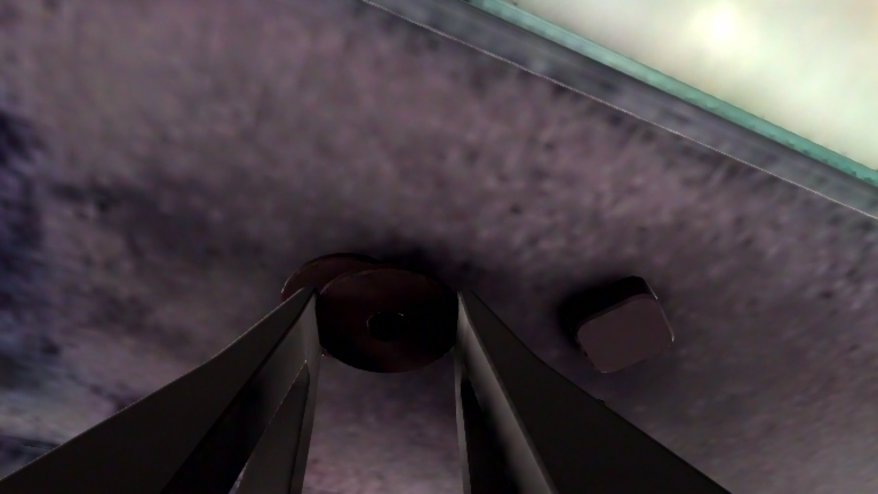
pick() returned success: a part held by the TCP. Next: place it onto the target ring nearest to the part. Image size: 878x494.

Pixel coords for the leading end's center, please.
(388, 318)
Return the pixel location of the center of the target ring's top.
(347, 312)
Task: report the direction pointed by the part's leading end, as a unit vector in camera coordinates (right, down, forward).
[-0.04, -0.63, 0.78]
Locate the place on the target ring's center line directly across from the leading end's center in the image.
(343, 344)
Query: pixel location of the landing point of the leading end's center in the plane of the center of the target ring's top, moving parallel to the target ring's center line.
(389, 287)
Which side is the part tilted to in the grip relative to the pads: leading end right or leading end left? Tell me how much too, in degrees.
0.2° left
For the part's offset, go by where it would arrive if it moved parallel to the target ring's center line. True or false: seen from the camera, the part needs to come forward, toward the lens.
False
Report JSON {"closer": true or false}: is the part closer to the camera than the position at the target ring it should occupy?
{"closer": true}
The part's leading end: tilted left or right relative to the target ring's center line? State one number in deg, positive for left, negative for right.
-0.2
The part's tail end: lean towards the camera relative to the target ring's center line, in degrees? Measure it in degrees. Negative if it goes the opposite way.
-5.5
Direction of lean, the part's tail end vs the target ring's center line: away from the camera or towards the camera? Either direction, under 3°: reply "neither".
Away
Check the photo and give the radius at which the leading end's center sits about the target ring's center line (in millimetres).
11.5
